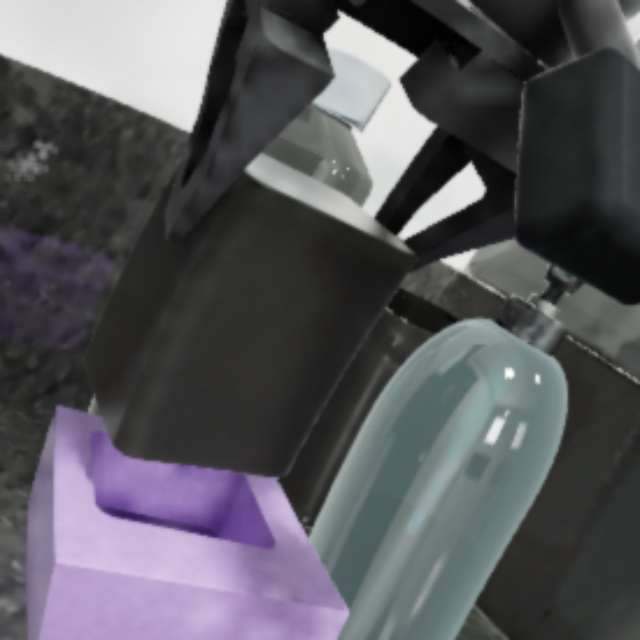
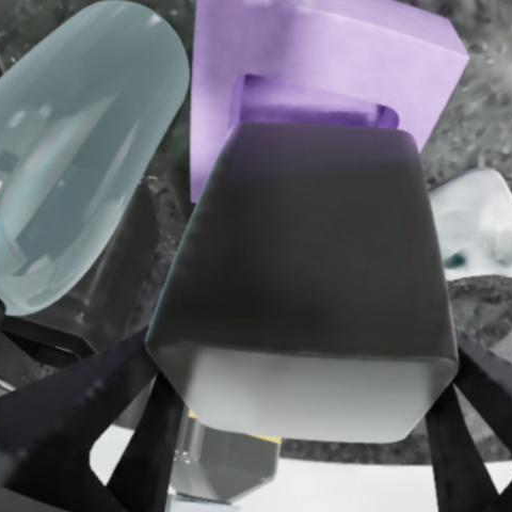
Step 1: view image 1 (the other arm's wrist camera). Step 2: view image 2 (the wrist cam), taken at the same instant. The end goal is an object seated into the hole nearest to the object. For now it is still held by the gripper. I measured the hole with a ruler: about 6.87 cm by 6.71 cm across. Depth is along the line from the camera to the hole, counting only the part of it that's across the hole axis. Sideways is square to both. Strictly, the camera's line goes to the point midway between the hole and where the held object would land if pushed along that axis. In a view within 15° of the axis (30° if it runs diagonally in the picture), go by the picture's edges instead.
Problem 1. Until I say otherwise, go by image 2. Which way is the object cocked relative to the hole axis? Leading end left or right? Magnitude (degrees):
0°

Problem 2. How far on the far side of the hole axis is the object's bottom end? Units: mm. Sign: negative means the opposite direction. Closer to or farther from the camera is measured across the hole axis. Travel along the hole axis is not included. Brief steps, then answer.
Image 2: leading end at (319,196), hole at (303,152)
Image 1: leading end at (181,416), hole at (178,486)
Let g be the gap along the axis, d the offset away from image 2's camera, and s the offset to the right in image 2
s ≈ 9.3 mm
In image 2 it looks 16.1 mm out along the axis: 0.64 g + 0.77 d - 0.03 s = 16.1
In image 1 it looks 22.0 mm out along the axis: 0.93 g + 0.35 d - 0.16 s = 22.0
Solving: g = 25.1 mm, d = 0.4 mm
Answer: 0.4

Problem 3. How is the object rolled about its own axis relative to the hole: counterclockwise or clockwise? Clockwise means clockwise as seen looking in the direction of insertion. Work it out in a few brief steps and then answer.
Across its leading end, its midline runs from (236,192) to (404,202)
Matched to the hole, that would run from (235,178) to (399,215)
So it's rolled about 13° counterclockwise
Answer: Counterclockwise

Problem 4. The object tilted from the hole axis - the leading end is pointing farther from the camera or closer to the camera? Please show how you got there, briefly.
If it were straight, the object would be seen about 46° from end-on
It's seen about 40° from end-on
Its tail end leans 46 - 40 = 6° closer to the camera, so its leading end points farther from the camera
Answer: Farther
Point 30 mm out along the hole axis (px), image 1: (209,409)
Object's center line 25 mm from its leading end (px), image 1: (212,351)
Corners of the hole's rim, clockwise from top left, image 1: (89,428), (241,468), (280,551), (96,513)
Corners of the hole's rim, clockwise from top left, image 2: (234,70), (404,111), (355,216), (222,188)
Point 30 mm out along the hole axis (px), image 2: (295,201)
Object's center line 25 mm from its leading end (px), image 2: (315,242)
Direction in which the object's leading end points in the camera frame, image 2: [0.07, -0.72, 0.69]
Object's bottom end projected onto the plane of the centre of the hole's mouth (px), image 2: (324,155)
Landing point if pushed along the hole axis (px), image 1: (155,482)
